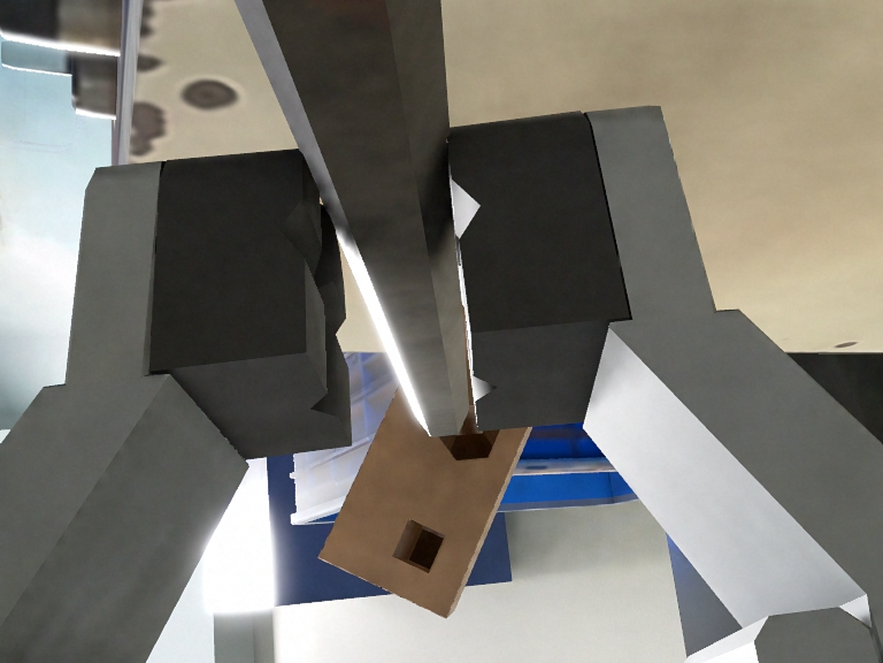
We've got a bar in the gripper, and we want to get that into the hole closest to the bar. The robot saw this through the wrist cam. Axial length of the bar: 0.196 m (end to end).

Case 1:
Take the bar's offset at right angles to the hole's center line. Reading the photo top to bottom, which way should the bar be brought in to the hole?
Toward the bottom
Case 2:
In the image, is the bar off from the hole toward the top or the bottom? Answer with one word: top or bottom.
top
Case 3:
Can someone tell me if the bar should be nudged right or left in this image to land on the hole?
It should be nudged right.
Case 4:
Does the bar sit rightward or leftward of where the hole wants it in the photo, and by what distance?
Leftward, 4.6 mm
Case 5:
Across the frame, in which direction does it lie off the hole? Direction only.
left
